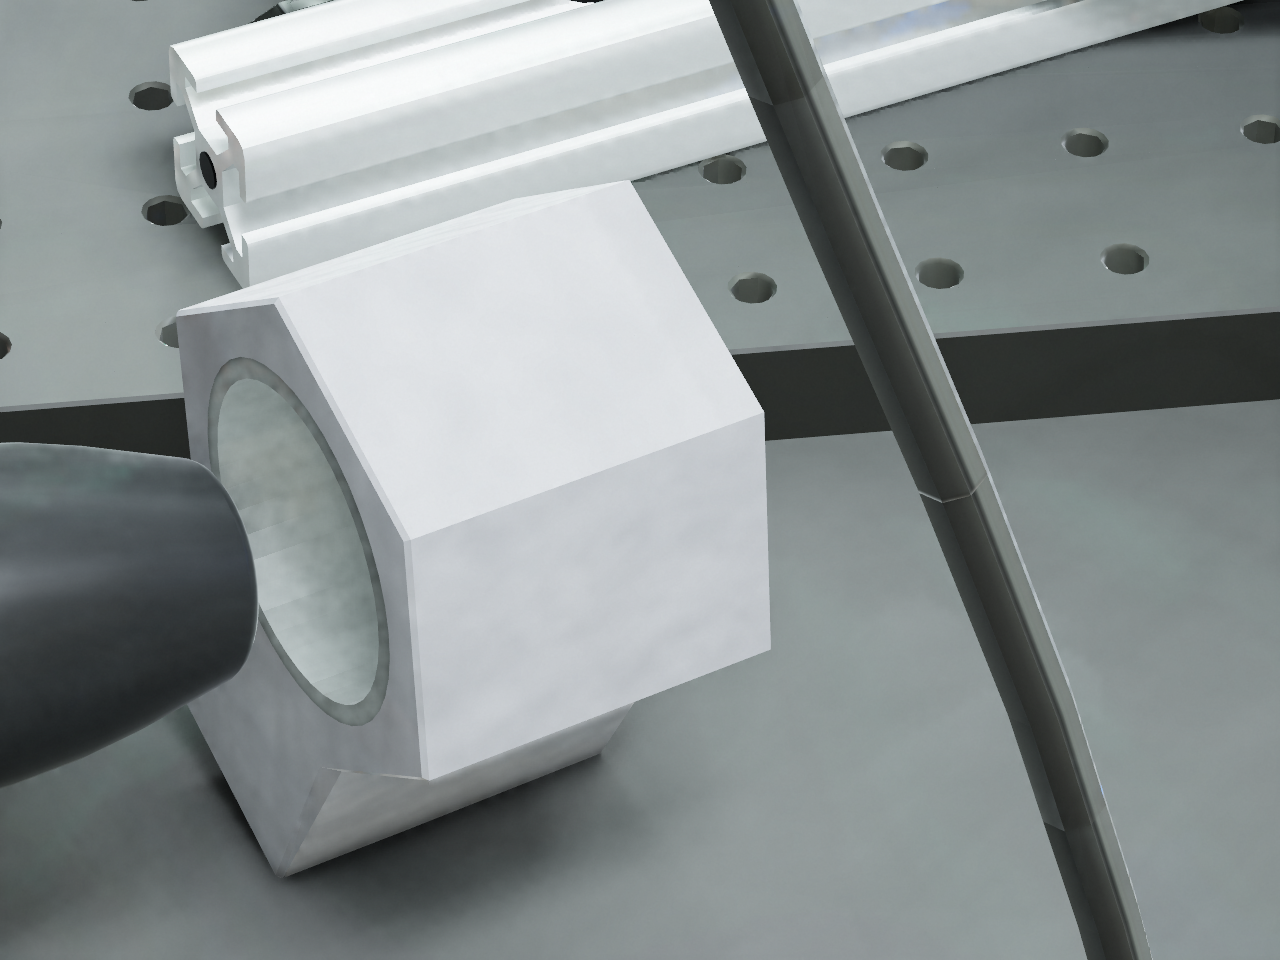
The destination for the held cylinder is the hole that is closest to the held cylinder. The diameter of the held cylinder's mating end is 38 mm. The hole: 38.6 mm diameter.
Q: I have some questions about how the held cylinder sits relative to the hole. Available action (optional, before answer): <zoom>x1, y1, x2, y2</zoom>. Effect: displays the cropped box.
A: <zoom>0, 250, 530, 780</zoom>
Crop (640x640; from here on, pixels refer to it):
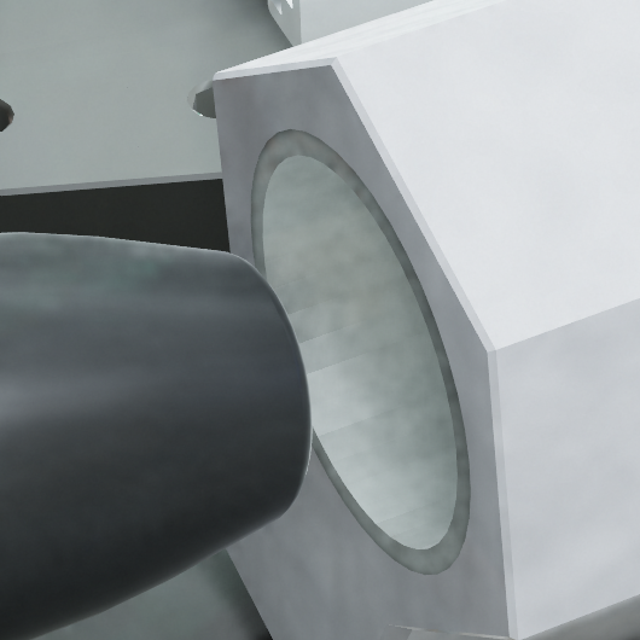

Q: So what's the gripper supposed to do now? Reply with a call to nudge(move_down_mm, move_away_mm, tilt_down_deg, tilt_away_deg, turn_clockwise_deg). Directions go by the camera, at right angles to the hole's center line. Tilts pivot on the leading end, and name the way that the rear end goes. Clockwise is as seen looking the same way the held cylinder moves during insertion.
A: nudge(0.4, 0.0, 8, 5, 0)

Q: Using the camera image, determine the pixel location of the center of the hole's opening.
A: [357, 353]

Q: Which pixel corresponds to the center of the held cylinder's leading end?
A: [259, 383]

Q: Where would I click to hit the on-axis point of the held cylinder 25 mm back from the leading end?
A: [9, 433]

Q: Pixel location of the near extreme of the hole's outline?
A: [427, 328]

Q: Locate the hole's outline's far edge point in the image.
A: [292, 376]

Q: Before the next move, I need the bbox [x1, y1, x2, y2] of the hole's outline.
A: [263, 155, 456, 548]

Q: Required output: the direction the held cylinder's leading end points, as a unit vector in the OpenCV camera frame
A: [0.86, -0.17, 0.49]

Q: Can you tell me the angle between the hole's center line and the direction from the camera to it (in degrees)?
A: 70°

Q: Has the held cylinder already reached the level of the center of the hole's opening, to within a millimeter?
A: no

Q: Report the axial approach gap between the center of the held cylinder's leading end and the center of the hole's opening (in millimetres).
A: 10.1 mm

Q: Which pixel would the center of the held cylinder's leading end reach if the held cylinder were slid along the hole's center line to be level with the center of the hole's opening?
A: [356, 349]

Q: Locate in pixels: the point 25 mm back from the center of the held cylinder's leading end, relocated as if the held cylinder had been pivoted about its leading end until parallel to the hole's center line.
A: [12, 471]
